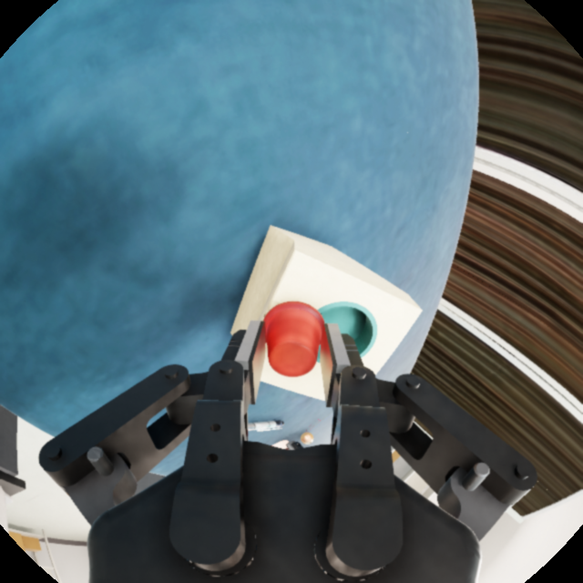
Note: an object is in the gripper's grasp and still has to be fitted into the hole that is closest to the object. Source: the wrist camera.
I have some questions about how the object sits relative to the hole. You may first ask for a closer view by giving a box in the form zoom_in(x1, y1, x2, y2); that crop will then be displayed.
zoom_in(190, 180, 490, 480)
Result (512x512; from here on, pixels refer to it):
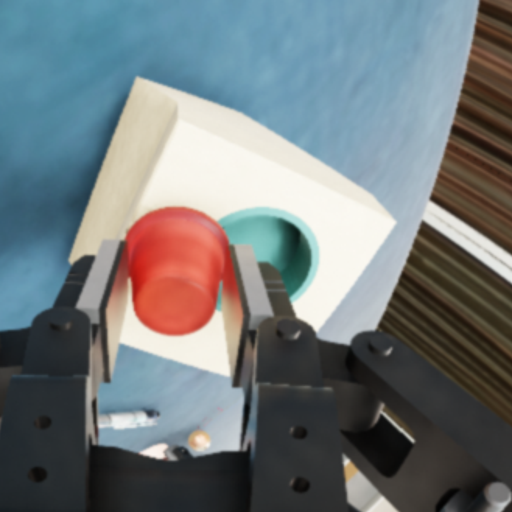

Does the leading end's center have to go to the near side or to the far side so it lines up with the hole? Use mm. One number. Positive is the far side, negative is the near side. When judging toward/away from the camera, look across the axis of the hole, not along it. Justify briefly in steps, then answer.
Leading end at (176, 254), hole at (255, 266)
Gap along the axis ≈ 1.8 mm
Pushed straight in, it lands at (176, 251)
Its miss has a component of 27.3 px to the near side
Scale that way ≈ 2.62 px/mm
Offset = 27.3 / 2.62 = 10.4 mm
Final answer: 10.4

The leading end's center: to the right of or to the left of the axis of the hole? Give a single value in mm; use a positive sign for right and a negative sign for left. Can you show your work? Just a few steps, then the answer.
Leading end at (176, 254), hole at (255, 266)
Gap along the axis ≈ 1.8 mm
Pushed straight in, it lands at (176, 251)
Its miss has a component of 76.6 px left
Scale that way ≈ 3.14 px/mm
Offset = 76.6 / 3.14 = 24.4 mm
Final answer: -24.4

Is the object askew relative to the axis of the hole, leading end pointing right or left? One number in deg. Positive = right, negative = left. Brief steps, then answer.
Leading end at (176, 254)
20 mm back along its center line: (174, 294)
If it were straight, that would be at (176, 292)
The difference has a component of 1.8 px left
At about 3.66 px/mm, that's 1.8 / 3.66 = 0.5 mm
Its back end leans asin(0.5 / 20) = 1° that way, so its leading end points right
Final answer: 1

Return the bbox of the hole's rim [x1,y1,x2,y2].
[198, 215, 311, 311]

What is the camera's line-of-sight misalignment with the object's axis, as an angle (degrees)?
33

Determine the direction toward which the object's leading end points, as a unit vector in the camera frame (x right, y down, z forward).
[0.03, -0.42, 0.91]

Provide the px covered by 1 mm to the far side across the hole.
2.5
